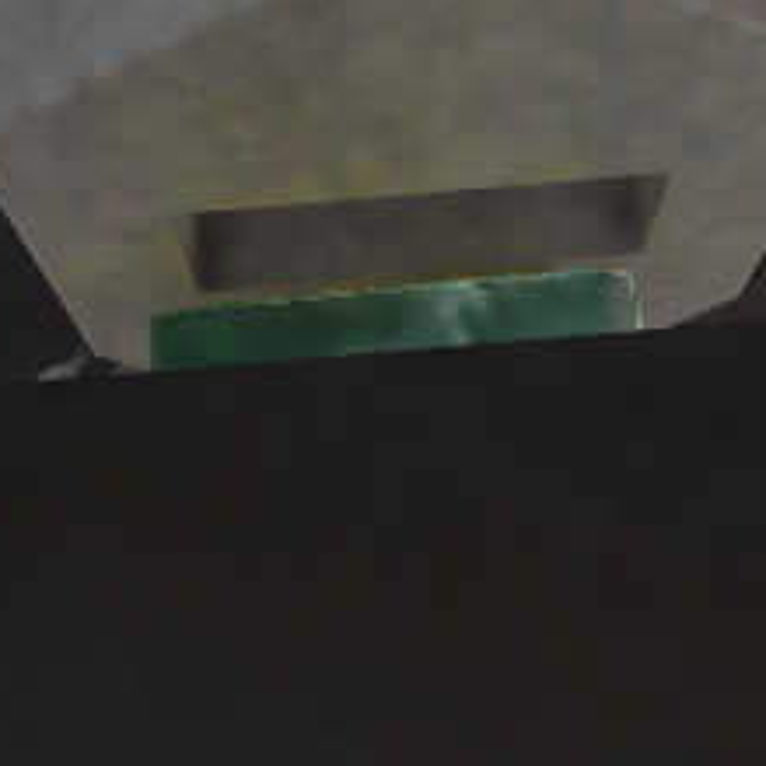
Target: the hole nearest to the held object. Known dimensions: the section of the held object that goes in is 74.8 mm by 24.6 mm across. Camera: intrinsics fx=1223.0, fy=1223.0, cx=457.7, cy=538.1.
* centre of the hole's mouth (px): [423, 235]
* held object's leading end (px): [390, 300]
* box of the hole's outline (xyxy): [169, 171, 672, 293]
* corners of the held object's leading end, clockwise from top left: [145, 306], [632, 261], [601, 294], [171, 335]
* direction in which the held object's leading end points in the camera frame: [-0.11, -0.99, 0.00]
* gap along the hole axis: 9.8 mm
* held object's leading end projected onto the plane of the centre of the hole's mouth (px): [384, 245]
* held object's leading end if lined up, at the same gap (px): [430, 290]

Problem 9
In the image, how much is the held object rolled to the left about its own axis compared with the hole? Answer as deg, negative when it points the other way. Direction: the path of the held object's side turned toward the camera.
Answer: -1

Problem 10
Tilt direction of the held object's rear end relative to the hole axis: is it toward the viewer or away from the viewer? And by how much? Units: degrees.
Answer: away, 14 degrees
